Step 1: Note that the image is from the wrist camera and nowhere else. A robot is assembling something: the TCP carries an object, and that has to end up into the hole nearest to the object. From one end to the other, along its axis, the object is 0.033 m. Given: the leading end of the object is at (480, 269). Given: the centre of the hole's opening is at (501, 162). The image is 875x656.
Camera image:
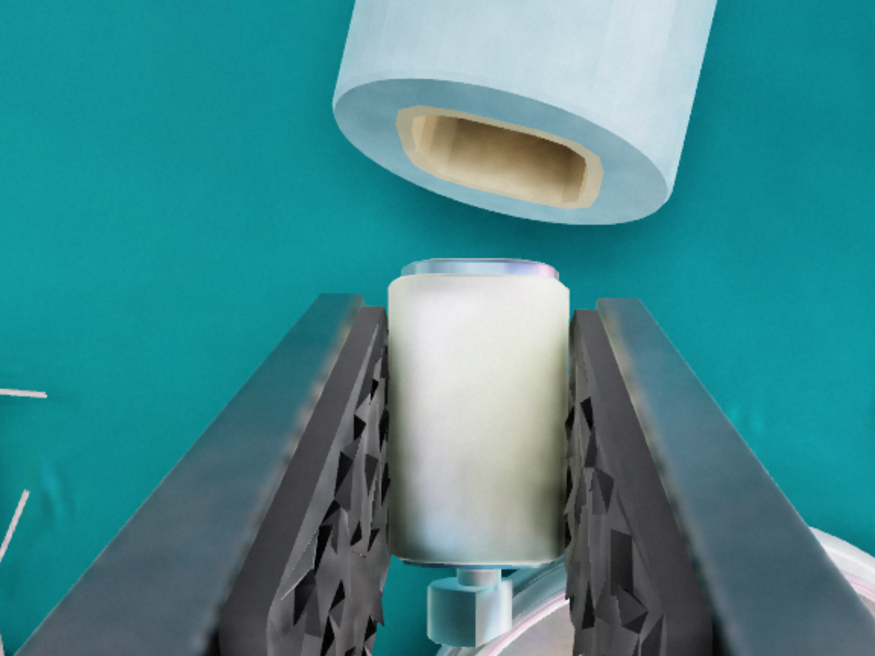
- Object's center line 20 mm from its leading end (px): (478, 497)
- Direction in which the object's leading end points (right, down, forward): [0.01, -0.99, -0.10]
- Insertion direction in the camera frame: [0.23, -0.97, -0.01]
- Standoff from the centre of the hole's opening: 12.1 mm
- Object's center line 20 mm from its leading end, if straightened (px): (428, 491)
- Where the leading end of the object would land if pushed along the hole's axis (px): (511, 134)
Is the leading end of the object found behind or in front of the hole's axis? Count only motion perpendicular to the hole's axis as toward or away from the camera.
In front
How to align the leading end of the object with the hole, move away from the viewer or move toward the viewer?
Away
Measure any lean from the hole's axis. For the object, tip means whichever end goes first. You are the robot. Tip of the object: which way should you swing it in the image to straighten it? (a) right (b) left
a
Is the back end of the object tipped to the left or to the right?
right
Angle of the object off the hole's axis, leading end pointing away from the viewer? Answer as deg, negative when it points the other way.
-4
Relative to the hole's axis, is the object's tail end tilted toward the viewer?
No
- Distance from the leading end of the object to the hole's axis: 7.6 mm
